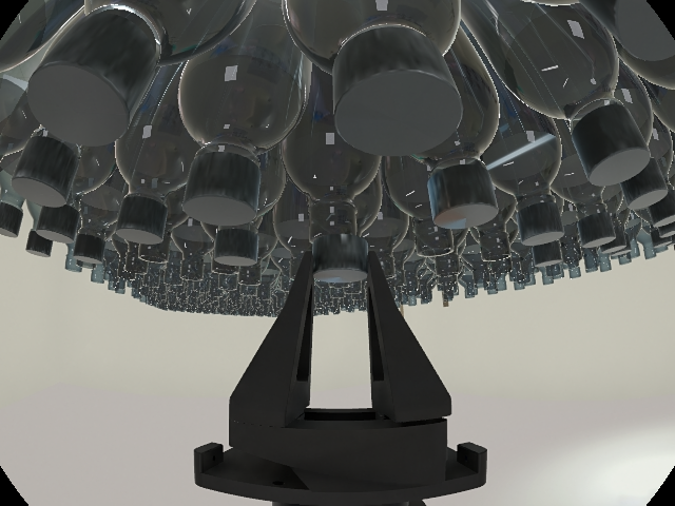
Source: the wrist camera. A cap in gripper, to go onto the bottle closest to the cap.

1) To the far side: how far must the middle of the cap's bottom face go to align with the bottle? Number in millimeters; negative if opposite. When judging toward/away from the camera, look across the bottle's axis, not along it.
1.6
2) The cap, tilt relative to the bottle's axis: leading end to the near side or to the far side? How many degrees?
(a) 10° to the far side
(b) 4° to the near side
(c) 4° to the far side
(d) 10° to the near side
c
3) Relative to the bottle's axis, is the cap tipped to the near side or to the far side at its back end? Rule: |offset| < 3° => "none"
near side
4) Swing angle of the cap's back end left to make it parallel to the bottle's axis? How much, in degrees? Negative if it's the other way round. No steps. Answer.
-1
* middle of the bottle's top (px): [332, 241]
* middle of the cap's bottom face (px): [340, 244]
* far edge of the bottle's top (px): [333, 247]
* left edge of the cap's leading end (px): [312, 244]
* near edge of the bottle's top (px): [332, 233]
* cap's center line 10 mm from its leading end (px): [340, 263]
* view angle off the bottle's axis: 73°
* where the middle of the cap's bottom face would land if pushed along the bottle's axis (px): [340, 240]
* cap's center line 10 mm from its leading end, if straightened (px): [340, 263]
